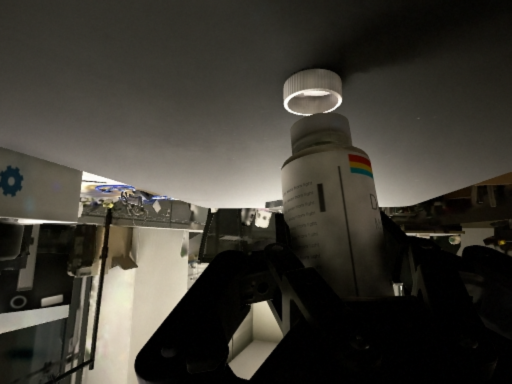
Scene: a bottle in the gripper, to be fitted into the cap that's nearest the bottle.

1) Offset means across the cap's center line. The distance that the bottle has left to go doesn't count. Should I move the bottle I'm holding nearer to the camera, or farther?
I should move it farther.
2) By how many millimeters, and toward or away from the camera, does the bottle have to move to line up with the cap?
21 mm away from the camera.
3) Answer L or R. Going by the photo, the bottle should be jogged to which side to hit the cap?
L
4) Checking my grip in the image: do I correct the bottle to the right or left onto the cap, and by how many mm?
Left, 4 mm
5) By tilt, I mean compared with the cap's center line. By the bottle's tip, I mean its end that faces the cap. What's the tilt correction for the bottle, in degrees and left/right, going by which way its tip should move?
5° right
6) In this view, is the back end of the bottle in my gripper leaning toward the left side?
No
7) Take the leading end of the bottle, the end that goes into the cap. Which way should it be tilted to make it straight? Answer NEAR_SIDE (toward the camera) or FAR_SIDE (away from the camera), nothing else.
NEAR_SIDE
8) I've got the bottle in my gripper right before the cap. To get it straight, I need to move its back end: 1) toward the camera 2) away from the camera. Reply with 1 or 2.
2
